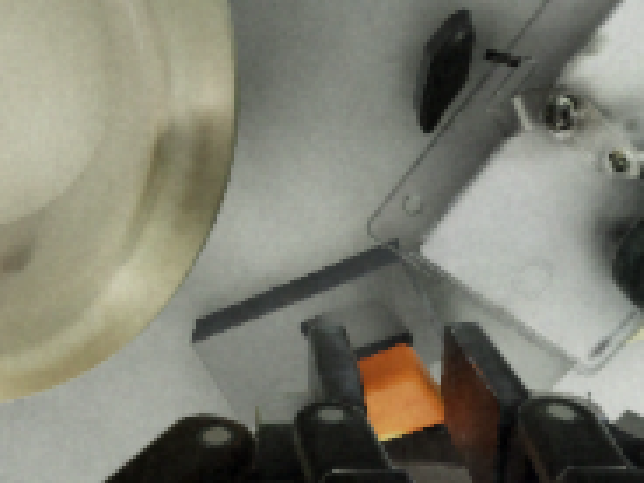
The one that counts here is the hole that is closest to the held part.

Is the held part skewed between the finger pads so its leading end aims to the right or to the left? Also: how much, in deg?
3.8° right

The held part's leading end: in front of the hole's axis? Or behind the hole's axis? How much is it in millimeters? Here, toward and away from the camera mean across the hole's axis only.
0.5 mm in front

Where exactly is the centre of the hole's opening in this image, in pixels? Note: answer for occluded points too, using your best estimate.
(356, 333)

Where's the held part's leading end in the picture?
(382, 379)

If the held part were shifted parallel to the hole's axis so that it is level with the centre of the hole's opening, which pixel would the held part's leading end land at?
(377, 330)

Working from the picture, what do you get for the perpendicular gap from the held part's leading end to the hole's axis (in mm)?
5.2
